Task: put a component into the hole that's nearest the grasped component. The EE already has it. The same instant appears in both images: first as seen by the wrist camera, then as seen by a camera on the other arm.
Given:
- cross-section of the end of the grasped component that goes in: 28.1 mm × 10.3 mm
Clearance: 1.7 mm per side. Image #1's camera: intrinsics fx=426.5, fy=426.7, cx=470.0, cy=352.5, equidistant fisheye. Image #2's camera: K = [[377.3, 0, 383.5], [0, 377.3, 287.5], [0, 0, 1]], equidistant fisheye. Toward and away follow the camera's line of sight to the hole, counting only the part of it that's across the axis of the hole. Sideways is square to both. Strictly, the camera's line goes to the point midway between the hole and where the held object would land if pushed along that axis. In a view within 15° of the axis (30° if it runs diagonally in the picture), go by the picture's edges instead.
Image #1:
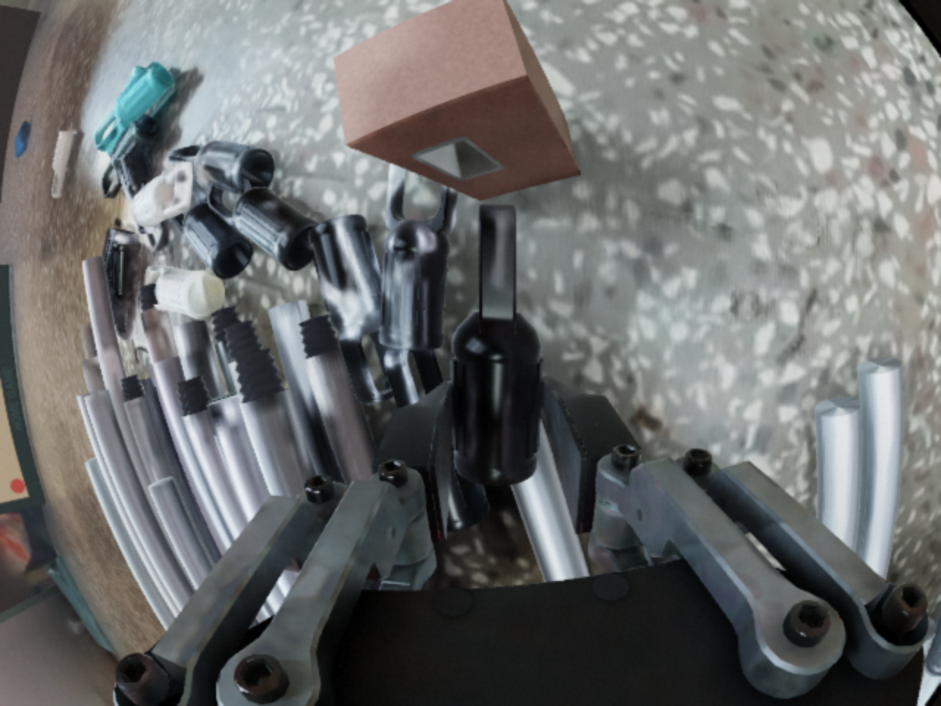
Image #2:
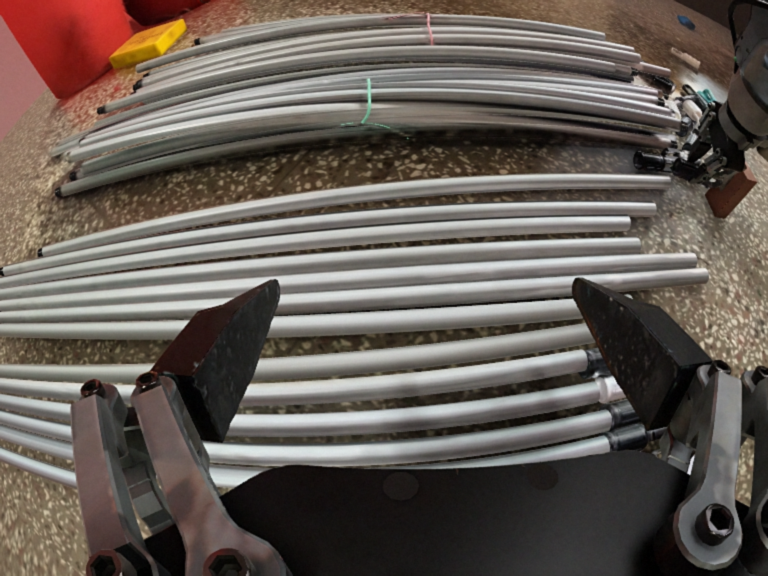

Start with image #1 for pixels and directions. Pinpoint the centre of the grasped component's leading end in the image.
[496, 207]
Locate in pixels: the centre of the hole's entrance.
[462, 161]
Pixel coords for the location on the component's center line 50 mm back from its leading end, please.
[492, 373]
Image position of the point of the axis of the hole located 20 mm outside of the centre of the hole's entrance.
[475, 225]
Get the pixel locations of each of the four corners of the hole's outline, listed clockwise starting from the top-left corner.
[416, 156], [463, 140], [499, 167], [461, 178]
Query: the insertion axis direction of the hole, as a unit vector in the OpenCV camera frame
[-0.20, -0.97, -0.11]
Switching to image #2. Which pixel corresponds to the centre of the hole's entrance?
[725, 180]
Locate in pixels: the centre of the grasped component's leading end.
[719, 183]
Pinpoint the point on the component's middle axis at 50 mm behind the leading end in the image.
[694, 172]
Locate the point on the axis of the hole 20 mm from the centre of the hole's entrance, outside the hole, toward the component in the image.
[717, 177]
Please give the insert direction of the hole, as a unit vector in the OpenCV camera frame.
[1.00, 0.02, -0.06]
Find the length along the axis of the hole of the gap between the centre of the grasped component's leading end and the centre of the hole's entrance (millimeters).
15 mm
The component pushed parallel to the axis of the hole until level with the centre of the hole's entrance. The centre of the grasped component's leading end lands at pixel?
[725, 184]
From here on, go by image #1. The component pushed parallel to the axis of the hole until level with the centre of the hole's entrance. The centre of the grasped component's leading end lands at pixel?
[485, 158]
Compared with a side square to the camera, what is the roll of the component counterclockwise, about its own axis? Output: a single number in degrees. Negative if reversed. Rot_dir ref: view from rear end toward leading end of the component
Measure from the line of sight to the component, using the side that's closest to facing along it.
0
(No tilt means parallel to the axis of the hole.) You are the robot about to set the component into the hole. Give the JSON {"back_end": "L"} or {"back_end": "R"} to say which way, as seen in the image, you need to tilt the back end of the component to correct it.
{"back_end": "R"}
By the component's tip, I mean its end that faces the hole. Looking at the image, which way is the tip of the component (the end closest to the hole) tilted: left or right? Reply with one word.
right
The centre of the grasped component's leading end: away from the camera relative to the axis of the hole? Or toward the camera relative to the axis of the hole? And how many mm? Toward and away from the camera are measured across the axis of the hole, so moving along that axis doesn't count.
away, 2 mm
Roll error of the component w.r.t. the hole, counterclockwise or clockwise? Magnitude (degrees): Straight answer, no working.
clockwise, 18°
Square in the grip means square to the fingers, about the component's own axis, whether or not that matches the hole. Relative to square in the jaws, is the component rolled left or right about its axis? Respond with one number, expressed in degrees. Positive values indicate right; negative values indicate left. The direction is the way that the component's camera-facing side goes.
-2
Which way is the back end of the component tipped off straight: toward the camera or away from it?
The back end is tipped away from the camera.
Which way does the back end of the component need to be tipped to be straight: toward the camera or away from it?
The back end needs to be tipped toward the camera.
